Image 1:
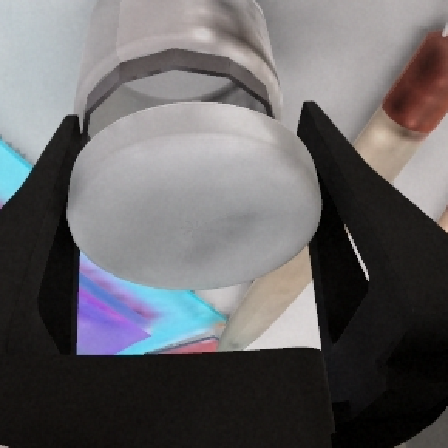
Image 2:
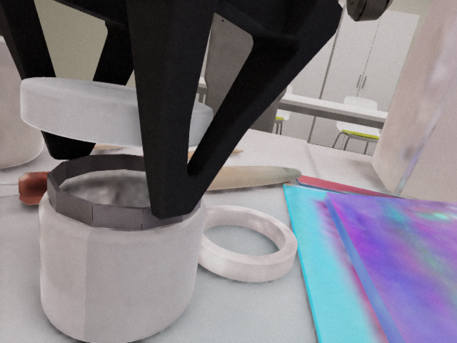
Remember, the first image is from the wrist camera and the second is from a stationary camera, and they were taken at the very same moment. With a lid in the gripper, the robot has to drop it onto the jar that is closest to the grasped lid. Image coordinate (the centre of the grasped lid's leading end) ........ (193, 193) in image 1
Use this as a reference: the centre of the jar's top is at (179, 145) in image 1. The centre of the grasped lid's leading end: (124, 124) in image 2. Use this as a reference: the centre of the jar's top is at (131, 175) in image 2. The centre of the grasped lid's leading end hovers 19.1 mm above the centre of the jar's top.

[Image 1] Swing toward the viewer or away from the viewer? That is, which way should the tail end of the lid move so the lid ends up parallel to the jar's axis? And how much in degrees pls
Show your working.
If it were straight, the lid would be seen about 50° from end-on
It's seen about 51° from end-on
Its tail end leans 51 - 50 = 1° away from the viewer, so its leading end points toward the viewer
=> Toward, 1°
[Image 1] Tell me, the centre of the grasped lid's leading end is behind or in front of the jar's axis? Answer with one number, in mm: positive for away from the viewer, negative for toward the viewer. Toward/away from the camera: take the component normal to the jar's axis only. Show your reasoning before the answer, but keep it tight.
Image 1: leading end at (193, 193), jar at (179, 145)
Image 2: leading end at (124, 124), jar at (131, 175)
Let g be the gap along the axis, d the offset away from image 1's camera, and s the offset to the right in image 1
s ≈ 3.0 mm
In image 1 it looks 11.8 mm out along the axis: 0.71 g + 0.71 d - 0.01 s = 11.8
In image 2 it looks -3.7 mm across the axis (right is positive): 0.79 d - 0.61 s = -3.7
Solving: g = 19.0 mm, d = -2.4 mm
=> -2.4
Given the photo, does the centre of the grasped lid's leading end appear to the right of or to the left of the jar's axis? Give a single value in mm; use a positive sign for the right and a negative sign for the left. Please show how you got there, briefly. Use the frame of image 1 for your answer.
Leading end at (193, 193), jar at (179, 145)
Gap along the axis ≈ 19.1 mm
Pushed straight on, it lands at (190, 138)
Its miss has a component of 11.3 px to the right
Scale that way ≈ 3.72 px/mm
Offset = 11.3 / 3.72 = 3.0 mm
=> +3.0
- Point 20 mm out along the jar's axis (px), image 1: (181, 202)
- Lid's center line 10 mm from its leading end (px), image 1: (195, 225)
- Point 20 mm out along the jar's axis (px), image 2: (136, 123)
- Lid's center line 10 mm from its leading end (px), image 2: (127, 95)
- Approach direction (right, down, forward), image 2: [-0.17, 0.93, 0.31]
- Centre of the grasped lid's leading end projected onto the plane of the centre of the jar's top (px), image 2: (121, 174)
